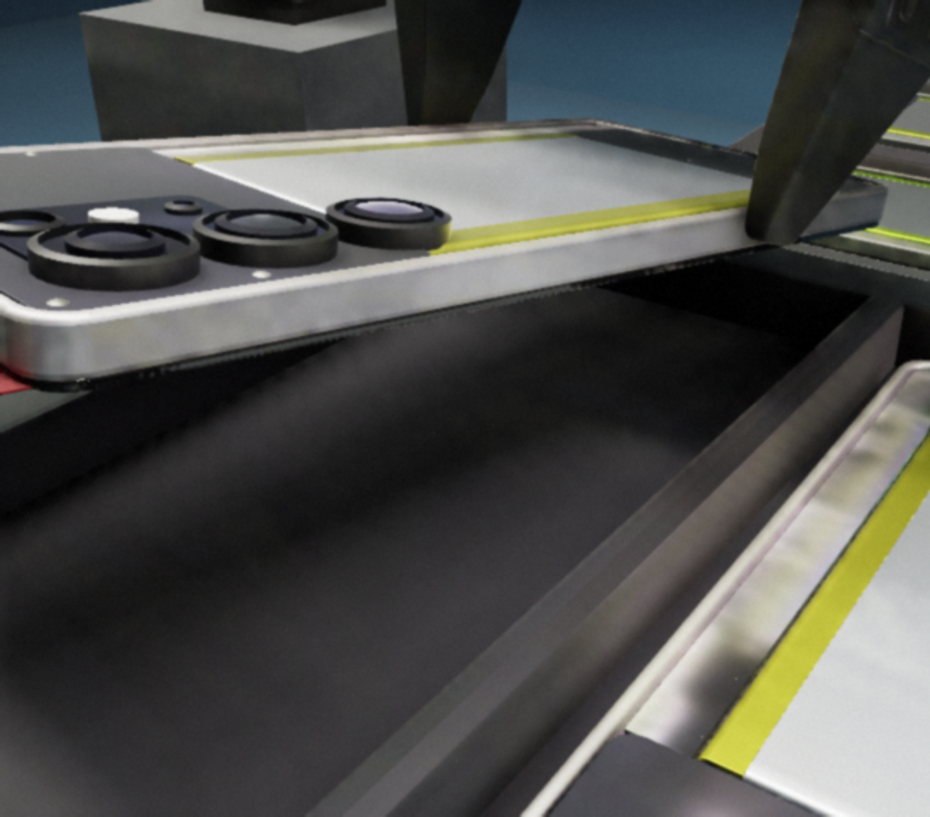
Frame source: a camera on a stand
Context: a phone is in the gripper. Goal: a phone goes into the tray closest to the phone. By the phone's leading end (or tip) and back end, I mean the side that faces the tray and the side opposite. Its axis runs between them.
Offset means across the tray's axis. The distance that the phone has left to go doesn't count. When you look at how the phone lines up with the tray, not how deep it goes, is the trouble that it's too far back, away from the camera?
Yes

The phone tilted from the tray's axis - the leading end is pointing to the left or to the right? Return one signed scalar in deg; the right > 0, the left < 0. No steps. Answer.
-6

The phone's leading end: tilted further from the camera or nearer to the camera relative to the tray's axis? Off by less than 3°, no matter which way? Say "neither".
Nearer

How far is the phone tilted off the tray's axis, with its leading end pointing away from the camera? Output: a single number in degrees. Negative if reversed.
-6

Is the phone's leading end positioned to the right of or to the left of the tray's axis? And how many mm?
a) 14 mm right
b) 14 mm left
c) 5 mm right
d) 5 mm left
c

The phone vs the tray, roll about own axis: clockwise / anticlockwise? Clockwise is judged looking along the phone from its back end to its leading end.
Clockwise
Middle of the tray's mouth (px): [399, 408]
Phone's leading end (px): [422, 223]
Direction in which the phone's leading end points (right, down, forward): [-0.10, 0.92, 0.37]
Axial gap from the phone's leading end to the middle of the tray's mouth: 26 mm
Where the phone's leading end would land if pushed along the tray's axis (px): [429, 369]
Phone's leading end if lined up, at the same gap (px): [390, 255]
